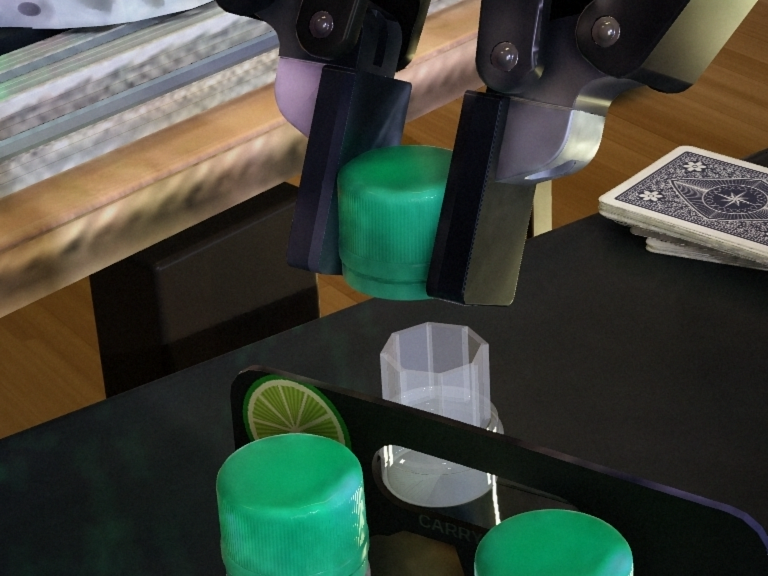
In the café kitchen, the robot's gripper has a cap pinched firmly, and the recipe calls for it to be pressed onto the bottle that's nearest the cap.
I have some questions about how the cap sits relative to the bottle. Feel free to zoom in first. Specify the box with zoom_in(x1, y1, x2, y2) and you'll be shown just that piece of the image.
zoom_in(190, 160, 550, 520)
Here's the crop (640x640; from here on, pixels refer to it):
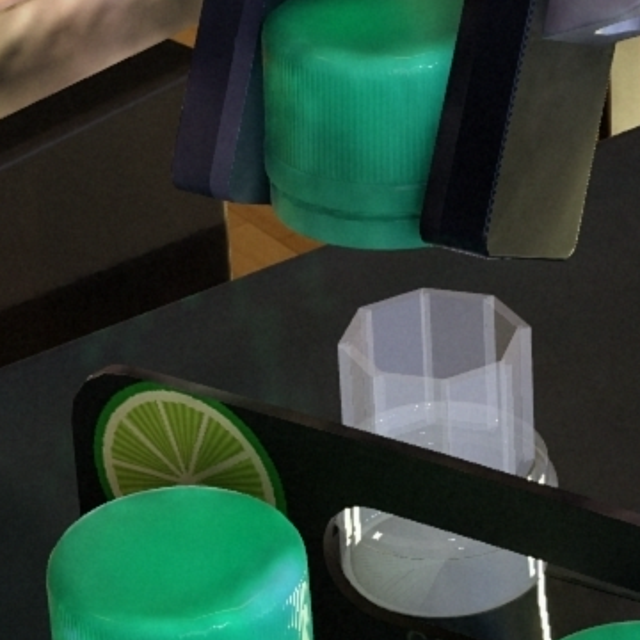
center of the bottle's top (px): (434, 336)
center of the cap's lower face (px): (392, 198)
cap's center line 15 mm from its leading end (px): (387, 65)
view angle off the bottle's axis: 59°
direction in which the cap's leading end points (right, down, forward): [0.04, 0.90, 0.43]
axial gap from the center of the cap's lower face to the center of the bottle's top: 20.9 mm
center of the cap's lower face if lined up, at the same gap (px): (427, 166)
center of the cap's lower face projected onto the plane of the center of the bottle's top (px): (400, 369)

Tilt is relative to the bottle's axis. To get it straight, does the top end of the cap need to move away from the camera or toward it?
Toward

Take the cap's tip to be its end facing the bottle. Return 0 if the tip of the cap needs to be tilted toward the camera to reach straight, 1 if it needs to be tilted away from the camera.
1

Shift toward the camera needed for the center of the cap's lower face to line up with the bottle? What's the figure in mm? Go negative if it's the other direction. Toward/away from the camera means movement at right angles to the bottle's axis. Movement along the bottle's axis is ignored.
-6.6

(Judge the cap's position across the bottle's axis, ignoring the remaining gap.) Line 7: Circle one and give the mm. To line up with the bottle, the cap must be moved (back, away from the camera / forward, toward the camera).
Back, away from the camera, 6.6 mm
